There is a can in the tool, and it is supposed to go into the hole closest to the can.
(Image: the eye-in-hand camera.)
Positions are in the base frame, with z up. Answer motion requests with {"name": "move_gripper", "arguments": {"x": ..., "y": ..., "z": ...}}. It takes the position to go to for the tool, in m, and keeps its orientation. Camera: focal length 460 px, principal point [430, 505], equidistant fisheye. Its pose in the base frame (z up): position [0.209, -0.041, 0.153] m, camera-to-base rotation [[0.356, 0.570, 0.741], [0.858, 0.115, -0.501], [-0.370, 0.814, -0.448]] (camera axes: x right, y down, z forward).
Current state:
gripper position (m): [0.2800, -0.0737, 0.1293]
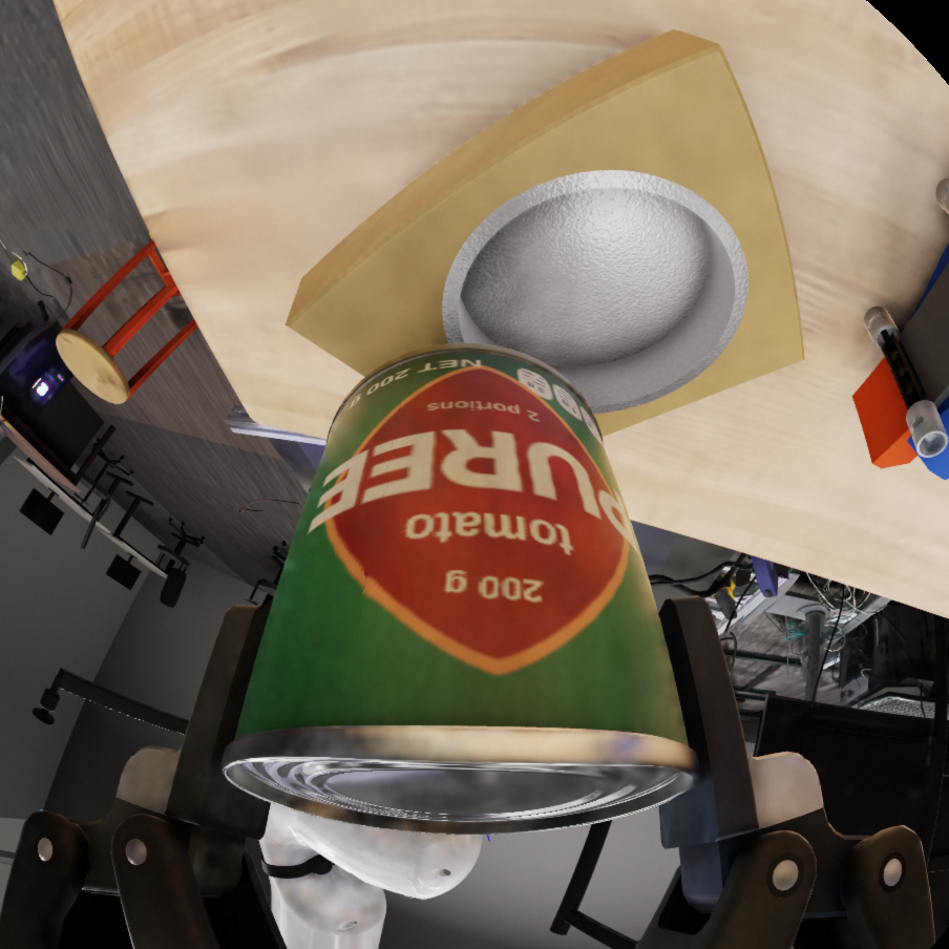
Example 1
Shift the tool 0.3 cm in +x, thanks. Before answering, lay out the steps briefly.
Now at [0.2800, -0.0737, 0.1293]
Move by [0.0030, 0.0000, 0.0000]
x: 0.2800 + 0.0030 = 0.2830
y: -0.0737 + 0.0000 = -0.0737
z: 0.1293 + 0.0000 = 0.1293
Answer: {"name": "move_gripper", "arguments": {"x": 0.2830, "y": -0.0737, "z": 0.1293}}
